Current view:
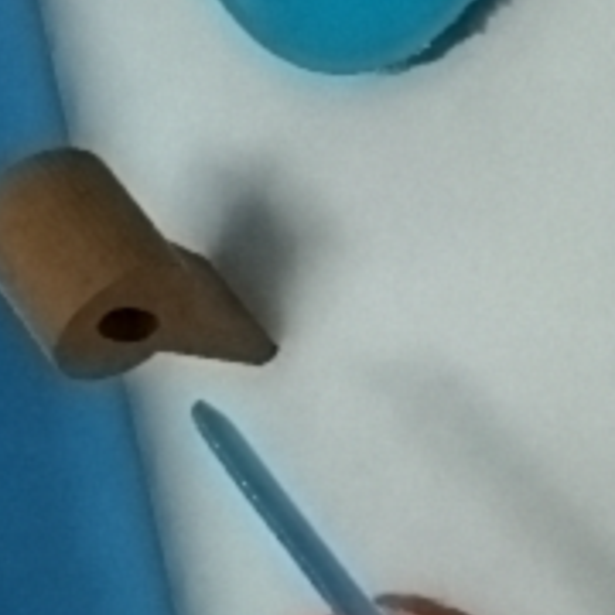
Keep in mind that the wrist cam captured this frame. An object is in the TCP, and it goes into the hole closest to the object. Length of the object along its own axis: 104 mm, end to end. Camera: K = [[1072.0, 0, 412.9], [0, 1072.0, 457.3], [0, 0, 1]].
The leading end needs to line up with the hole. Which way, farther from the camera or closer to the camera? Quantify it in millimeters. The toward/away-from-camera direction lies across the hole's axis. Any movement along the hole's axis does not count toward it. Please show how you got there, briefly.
Leading end at (199,403), hole at (129,325)
Gap along the axis ≈ 26.4 mm
Pushed straight in, it lands at (122,302)
Its miss has a component of 22.6 px closer to the camera
Scale that way ≈ 2.74 px/mm
Offset = 22.6 / 2.74 = 8.2 mm
Final answer: 8.2 mm farther
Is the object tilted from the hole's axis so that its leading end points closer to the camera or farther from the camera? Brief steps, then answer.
If it were straight, the object would be seen about 65° from end-on
It's seen about 60° from end-on
Its back end leans 65 - 60 = 5° closer to the camera, so its leading end points farther from the camera
Final answer: farther
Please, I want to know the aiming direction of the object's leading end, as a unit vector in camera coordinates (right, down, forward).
[-0.60, -0.72, 0.35]
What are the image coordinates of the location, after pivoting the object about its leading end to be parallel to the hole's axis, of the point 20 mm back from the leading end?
(261,485)
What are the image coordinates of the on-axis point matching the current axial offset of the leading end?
(203,423)
